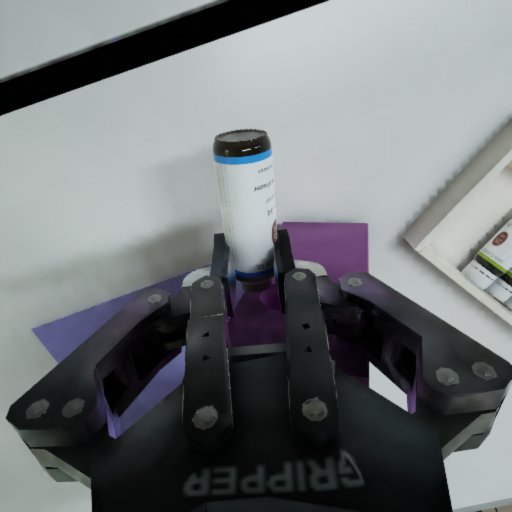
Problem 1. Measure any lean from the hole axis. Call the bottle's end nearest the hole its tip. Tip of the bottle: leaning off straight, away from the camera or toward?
Away

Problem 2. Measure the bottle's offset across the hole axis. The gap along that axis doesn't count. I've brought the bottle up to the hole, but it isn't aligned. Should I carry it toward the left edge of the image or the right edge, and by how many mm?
The right edge, 15.7 mm

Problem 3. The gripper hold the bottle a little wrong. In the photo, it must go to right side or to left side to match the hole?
Right side
